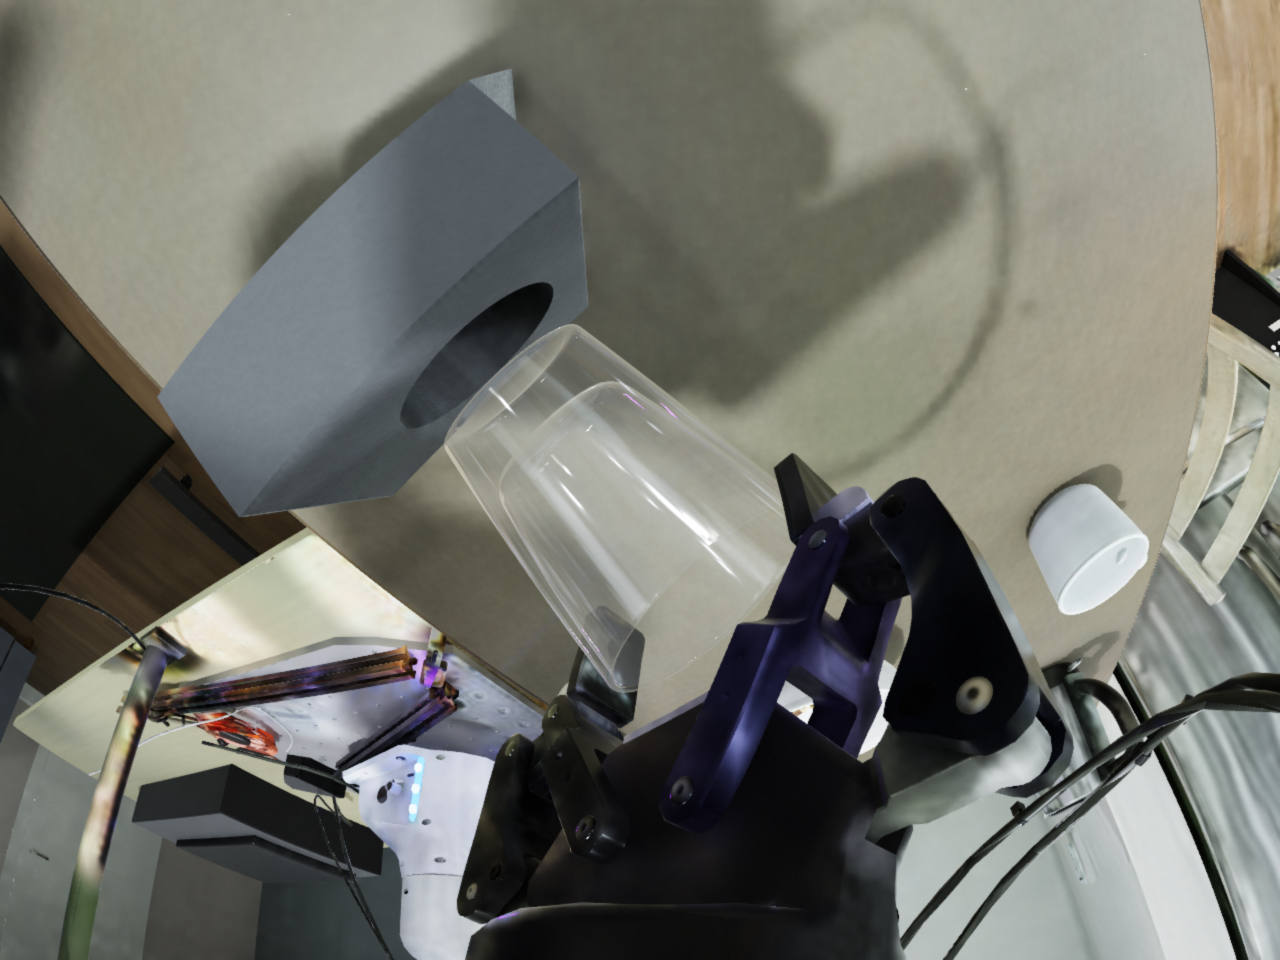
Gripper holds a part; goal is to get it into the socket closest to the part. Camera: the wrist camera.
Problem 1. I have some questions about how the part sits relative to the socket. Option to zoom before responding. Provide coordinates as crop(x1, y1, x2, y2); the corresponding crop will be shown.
crop(260, 150, 800, 690)
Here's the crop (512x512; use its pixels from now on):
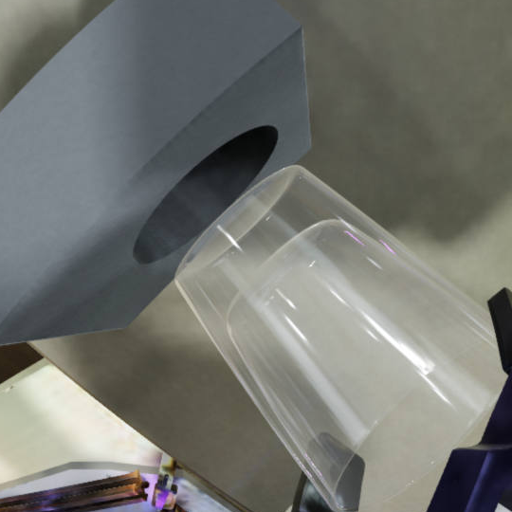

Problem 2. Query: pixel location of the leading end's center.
(236, 223)

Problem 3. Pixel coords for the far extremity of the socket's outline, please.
(222, 212)

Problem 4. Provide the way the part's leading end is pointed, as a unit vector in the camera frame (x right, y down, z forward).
[-0.68, -0.73, -0.07]

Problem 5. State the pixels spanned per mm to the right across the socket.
3.3

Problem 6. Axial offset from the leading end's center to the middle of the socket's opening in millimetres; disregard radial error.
13.4 mm

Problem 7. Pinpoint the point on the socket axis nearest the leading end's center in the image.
(236, 227)

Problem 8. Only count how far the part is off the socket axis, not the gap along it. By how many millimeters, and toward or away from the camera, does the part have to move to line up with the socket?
4.2 mm away from the camera.

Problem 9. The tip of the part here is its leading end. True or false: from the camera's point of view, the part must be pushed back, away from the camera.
True

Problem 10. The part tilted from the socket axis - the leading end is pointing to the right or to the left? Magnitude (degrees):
right, 0.5 deg

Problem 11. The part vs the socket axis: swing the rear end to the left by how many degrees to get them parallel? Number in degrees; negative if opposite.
-0.5

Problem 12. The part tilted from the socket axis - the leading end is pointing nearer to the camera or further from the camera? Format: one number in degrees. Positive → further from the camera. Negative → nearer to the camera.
-0.9

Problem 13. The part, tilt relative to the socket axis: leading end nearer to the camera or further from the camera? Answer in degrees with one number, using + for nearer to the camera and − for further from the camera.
0.9
